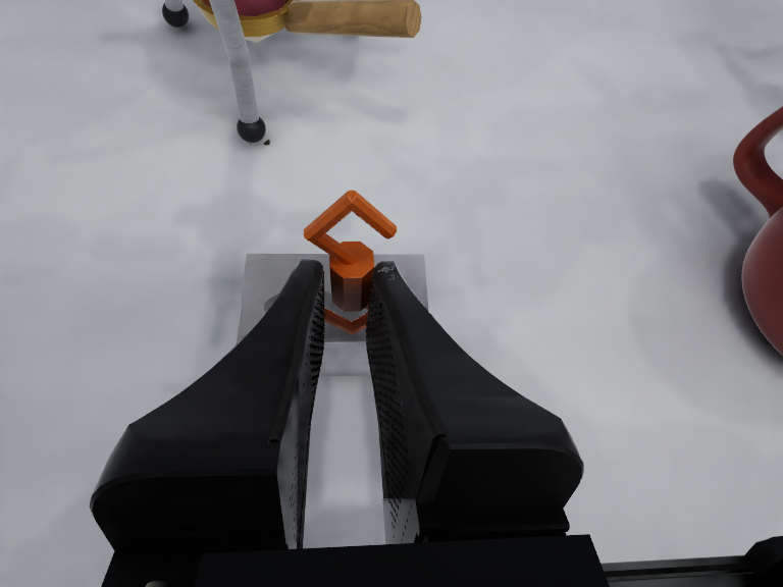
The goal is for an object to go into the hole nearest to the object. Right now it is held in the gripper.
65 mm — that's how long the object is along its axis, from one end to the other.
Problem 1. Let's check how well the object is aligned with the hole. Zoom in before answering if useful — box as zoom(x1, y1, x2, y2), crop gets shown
zoom(240, 120, 520, 400)
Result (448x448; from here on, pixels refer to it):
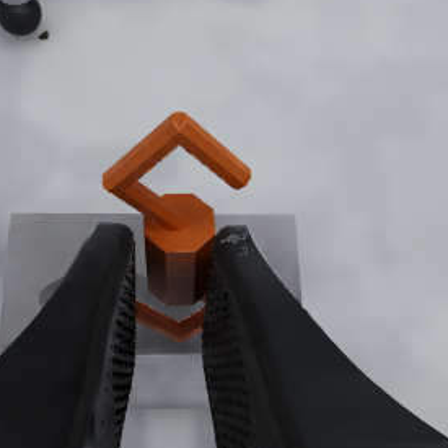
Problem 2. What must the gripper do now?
Swing the object's top 3° to the near side, pivoting on its leading end. Shift the object 14.5 mm left and 11.8 mm to the far side. Then guide it straight in.
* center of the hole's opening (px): (103, 297)
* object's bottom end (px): (179, 336)
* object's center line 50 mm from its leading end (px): (179, 188)
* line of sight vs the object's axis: 25°
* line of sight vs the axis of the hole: 26°
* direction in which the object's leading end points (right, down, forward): [-0.07, 0.50, 0.86]
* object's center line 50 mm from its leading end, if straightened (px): (178, 205)
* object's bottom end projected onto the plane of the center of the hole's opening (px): (179, 340)
